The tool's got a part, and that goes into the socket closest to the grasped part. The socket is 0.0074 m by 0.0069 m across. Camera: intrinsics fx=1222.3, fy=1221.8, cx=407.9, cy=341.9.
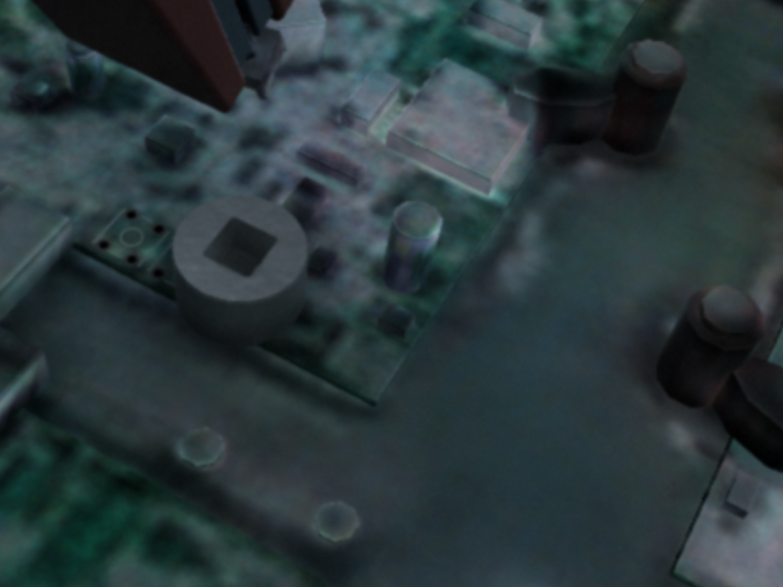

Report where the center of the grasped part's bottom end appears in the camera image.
(254, 68)
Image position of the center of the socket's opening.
(240, 246)
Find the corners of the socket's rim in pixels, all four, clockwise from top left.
(232, 215), (279, 238), (248, 278), (201, 254)
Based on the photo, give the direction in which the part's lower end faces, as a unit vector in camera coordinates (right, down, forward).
[0.09, 0.22, 0.97]
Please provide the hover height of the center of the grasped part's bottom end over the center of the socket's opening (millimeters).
24.8
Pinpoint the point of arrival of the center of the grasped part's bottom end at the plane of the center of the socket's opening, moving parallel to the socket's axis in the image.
(254, 208)
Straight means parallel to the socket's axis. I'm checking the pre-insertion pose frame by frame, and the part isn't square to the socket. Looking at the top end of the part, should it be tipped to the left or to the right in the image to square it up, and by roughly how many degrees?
To the right, about 12°
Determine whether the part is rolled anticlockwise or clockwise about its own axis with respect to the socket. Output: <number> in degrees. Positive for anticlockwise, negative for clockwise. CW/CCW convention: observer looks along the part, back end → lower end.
8
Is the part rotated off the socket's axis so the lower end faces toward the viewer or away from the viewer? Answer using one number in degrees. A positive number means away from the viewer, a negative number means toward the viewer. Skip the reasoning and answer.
20
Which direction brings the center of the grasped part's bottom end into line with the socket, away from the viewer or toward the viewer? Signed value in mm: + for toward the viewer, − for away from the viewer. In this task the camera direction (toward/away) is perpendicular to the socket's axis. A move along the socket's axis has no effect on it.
6.2
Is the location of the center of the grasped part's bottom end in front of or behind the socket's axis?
behind
